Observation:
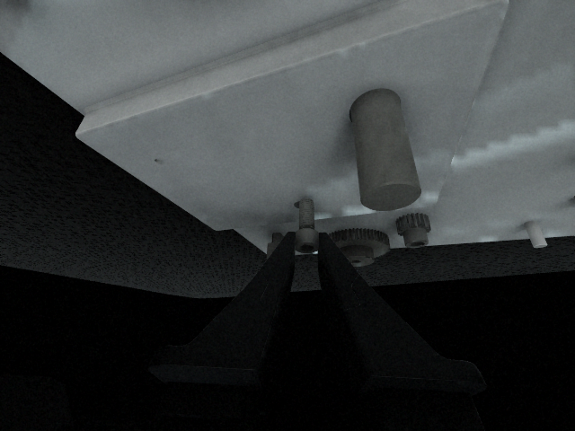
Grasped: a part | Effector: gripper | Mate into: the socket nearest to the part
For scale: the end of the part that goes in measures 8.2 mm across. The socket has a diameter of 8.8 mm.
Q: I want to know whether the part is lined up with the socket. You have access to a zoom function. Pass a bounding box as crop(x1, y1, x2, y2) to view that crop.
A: crop(250, 160, 350, 260)
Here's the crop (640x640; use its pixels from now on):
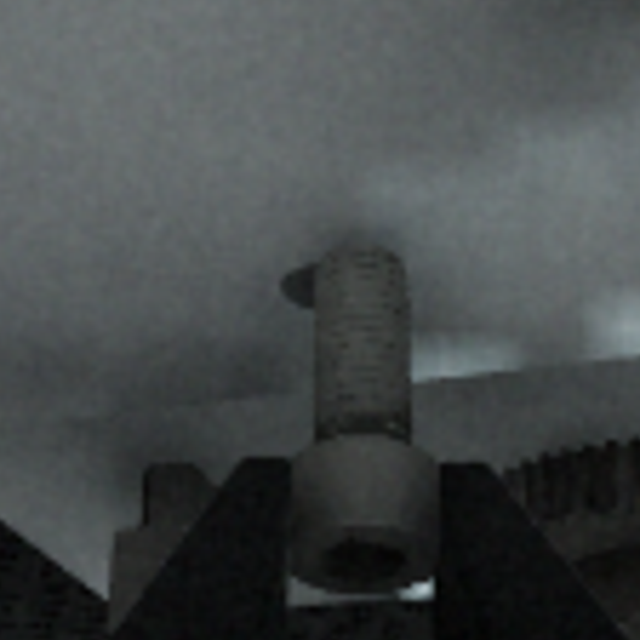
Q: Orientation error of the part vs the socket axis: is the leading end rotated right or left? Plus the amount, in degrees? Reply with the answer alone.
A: 0°
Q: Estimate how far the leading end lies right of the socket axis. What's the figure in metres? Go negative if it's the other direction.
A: 0.003
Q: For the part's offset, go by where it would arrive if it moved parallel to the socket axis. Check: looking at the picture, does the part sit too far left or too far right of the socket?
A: Too far right
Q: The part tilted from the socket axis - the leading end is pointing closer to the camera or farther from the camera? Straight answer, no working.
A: Farther
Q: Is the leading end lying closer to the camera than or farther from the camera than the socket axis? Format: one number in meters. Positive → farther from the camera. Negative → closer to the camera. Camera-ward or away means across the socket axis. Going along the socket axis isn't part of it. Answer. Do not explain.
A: -0.009
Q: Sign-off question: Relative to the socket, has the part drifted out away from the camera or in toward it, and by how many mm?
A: In toward the camera, 9 mm
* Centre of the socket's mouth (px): (328, 288)
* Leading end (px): (361, 271)
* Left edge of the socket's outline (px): (280, 288)
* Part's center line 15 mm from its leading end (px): (362, 418)
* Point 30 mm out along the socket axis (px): (324, 594)
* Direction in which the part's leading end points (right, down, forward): [0.04, -0.84, 0.55]
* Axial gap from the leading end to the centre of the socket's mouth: 0.003 m
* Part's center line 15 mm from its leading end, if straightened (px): (360, 427)
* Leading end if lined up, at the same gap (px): (327, 319)
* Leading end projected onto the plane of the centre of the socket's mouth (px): (361, 239)
